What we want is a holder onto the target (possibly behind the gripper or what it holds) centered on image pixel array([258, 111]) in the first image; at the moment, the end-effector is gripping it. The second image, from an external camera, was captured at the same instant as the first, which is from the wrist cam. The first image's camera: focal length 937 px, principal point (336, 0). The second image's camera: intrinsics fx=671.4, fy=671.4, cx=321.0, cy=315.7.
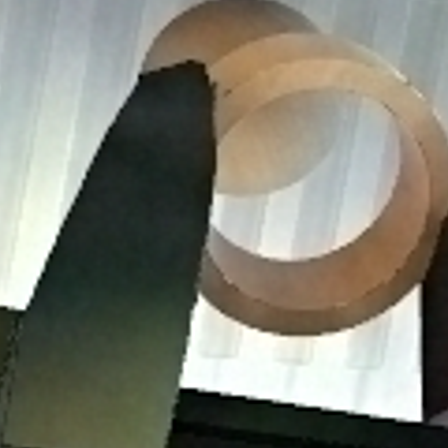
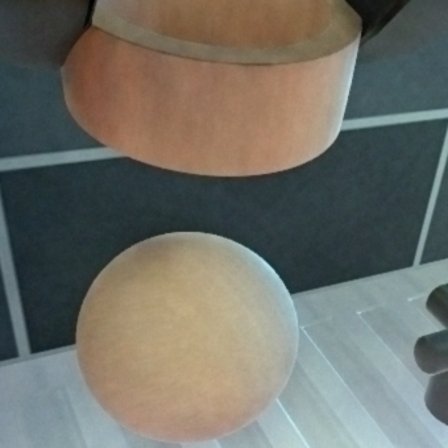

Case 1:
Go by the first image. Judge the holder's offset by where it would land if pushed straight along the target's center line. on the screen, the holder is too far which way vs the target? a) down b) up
a
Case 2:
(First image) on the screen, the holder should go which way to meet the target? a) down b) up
b
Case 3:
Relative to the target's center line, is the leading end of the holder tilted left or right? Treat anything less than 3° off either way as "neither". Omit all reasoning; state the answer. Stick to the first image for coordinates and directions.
neither
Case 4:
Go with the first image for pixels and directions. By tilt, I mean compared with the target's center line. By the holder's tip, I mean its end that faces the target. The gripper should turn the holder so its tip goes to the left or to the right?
So the tip goes to the left.
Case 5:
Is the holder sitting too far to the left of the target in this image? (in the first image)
No
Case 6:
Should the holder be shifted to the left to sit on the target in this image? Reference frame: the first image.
Yes
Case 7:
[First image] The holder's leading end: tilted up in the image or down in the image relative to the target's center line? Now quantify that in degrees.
up, 7°
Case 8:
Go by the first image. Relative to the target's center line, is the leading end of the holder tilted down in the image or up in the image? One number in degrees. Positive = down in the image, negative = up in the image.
-7
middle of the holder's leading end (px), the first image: (298, 161)
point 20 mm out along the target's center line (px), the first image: (277, 134)
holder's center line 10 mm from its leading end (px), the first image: (310, 186)
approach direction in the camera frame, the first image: [-0.24, -0.07, 0.97]
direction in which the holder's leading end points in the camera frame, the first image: [-0.20, -0.19, 0.96]
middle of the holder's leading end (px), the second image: (208, 98)
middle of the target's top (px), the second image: (188, 249)
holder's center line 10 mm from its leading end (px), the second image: (212, 32)
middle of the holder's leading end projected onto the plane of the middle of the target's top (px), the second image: (205, 253)
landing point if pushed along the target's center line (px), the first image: (267, 124)
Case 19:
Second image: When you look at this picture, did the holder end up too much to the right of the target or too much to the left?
right
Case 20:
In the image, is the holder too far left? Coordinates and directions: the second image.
No
